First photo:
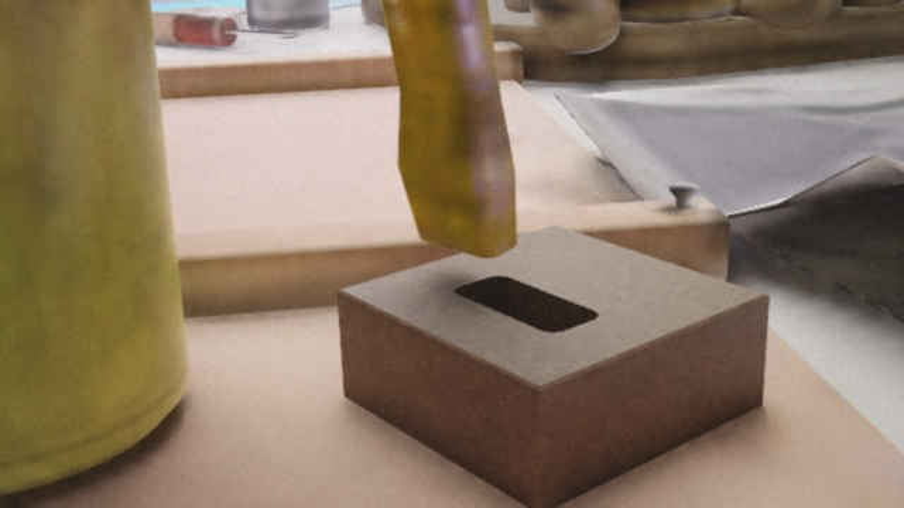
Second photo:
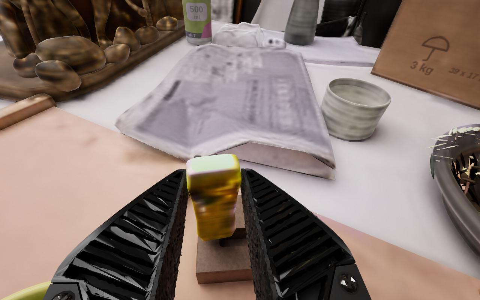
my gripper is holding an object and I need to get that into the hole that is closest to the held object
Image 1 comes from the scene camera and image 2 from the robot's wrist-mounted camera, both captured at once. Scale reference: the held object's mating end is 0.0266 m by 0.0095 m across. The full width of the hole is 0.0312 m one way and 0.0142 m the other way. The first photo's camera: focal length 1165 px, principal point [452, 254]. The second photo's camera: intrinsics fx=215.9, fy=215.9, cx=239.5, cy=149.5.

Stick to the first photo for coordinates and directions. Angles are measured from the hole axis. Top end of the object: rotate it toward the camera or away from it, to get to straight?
Away

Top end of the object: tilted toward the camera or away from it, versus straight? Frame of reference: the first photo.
Toward

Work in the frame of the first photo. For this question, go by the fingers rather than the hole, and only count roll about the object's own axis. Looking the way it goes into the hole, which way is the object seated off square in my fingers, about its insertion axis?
Counterclockwise

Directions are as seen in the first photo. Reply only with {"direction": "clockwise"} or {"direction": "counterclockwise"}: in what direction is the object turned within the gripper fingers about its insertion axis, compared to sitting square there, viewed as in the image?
{"direction": "counterclockwise"}

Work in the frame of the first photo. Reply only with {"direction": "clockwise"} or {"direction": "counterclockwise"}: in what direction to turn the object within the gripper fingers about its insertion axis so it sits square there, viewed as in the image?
{"direction": "clockwise"}

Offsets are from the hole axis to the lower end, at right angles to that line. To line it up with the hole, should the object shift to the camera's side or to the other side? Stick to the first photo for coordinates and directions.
the camera's side

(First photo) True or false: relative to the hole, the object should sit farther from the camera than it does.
False

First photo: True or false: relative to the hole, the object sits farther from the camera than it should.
True

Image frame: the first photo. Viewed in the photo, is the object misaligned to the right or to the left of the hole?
Left

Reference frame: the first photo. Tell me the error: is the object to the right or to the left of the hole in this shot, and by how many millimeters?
To the left, 11.3 millimeters

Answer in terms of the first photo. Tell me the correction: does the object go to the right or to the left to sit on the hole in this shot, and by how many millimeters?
To the right, 11.3 millimeters

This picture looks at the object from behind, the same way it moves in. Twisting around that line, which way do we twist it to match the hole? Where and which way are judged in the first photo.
Clockwise.

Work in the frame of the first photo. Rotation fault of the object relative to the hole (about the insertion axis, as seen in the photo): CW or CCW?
CCW

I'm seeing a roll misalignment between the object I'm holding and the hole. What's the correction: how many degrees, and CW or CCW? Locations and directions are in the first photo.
7° CW

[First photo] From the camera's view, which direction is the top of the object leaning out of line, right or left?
Left

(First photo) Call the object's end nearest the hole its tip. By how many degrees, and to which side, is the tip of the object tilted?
8° to the right

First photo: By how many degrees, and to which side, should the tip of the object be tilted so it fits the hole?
8° to the left
